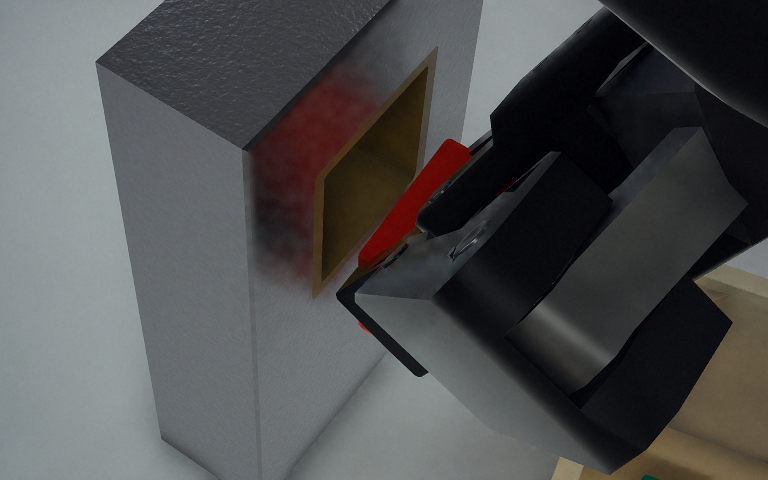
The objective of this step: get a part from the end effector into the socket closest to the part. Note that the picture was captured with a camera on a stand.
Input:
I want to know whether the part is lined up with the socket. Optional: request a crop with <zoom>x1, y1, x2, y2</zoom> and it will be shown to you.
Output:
<zoom>150, 0, 600, 450</zoom>
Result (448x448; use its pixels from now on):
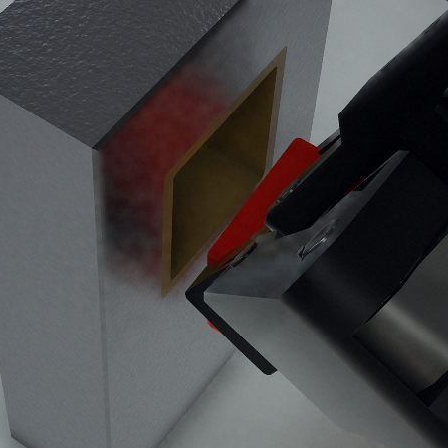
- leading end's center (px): (249, 232)
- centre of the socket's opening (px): (222, 175)
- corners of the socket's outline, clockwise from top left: (277, 64), (264, 175), (170, 282), (173, 175)
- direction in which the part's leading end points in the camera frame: [-0.83, -0.50, 0.25]
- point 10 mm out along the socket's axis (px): (269, 202)
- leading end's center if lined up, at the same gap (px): (246, 189)
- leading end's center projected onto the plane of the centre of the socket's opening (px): (226, 219)
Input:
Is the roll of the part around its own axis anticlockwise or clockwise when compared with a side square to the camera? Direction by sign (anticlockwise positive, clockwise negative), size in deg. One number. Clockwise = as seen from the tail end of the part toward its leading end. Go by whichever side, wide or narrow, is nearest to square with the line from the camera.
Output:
-25
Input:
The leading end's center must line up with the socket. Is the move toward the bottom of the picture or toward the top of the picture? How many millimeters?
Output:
up, 6.5 mm
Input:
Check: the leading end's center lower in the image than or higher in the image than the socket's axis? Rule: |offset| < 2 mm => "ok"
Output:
lower
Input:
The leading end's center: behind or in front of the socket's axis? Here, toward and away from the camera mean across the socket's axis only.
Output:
behind
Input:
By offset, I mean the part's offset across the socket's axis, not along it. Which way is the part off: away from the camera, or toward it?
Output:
away
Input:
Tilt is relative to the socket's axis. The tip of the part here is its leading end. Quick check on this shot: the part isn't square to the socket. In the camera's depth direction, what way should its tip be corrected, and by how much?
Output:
Away from the camera, 2°
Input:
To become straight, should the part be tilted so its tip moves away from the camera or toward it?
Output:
It should be tilted so its tip moves away from the camera.
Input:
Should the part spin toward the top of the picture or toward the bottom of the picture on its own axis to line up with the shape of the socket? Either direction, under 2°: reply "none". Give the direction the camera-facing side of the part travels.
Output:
up
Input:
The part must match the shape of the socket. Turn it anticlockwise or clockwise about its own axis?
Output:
clockwise
